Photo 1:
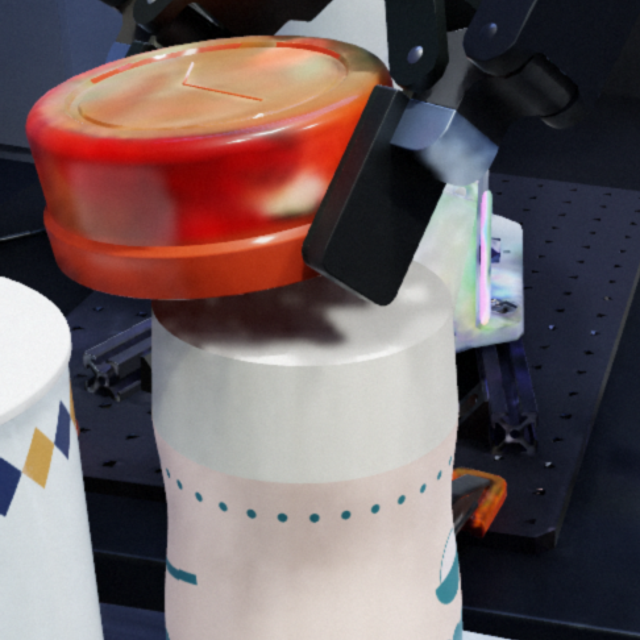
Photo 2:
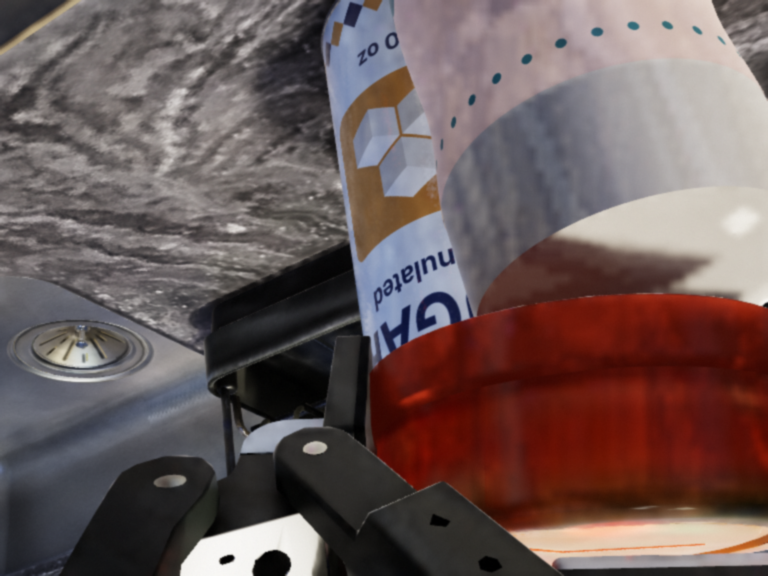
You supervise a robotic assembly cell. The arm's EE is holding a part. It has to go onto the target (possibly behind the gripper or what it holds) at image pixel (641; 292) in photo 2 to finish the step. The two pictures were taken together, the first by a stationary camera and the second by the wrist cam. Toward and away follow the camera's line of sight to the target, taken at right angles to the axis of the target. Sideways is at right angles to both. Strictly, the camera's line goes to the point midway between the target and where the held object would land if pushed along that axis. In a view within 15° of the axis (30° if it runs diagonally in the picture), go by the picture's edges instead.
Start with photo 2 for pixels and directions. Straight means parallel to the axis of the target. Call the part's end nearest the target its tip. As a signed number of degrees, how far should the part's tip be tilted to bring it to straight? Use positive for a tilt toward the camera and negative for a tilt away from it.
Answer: -4°

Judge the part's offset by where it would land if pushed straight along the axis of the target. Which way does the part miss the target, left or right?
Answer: left

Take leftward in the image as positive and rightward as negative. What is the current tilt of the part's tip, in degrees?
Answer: -8°

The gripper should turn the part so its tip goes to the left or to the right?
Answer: So the tip goes to the left.
